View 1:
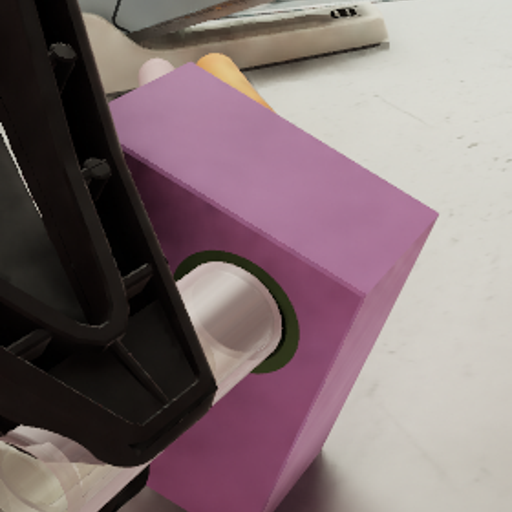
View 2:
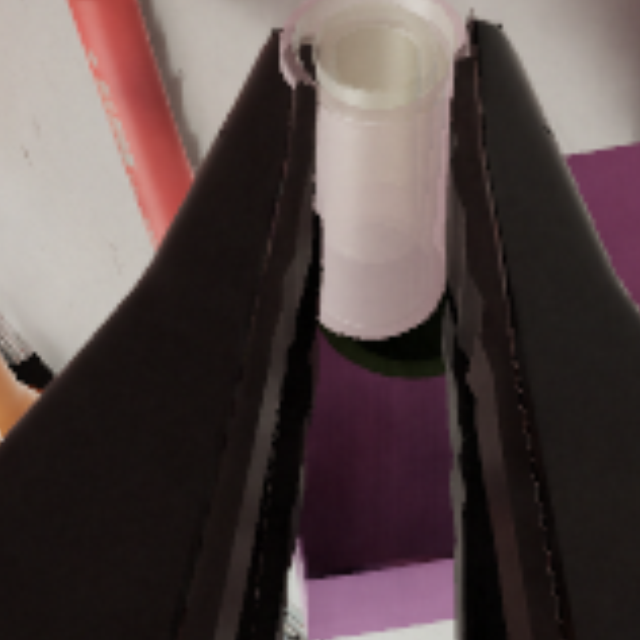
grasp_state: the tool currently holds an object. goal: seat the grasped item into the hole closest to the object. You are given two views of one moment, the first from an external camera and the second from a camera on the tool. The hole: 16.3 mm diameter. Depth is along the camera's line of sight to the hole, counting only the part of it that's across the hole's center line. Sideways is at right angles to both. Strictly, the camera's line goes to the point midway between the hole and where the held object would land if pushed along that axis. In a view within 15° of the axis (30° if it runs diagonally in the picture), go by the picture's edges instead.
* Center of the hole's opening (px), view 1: [234, 313]
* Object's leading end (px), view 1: [233, 311]
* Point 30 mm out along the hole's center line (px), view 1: [80, 455]
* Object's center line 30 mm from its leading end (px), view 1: [64, 449]
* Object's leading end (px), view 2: [370, 274]
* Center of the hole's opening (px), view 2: [409, 294]
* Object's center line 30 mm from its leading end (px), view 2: [374, 95]
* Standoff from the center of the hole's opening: 3.5 mm
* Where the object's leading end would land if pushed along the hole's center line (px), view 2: [368, 292]
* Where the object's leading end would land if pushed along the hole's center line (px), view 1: [248, 297]
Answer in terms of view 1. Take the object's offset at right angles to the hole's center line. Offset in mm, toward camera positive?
4.2 mm
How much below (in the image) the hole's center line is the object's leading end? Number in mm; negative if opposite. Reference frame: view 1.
-0.4
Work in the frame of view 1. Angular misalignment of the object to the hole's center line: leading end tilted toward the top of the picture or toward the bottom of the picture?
Down
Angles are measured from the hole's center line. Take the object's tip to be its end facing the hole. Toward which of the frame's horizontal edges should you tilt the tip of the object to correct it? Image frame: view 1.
Toward the top edge
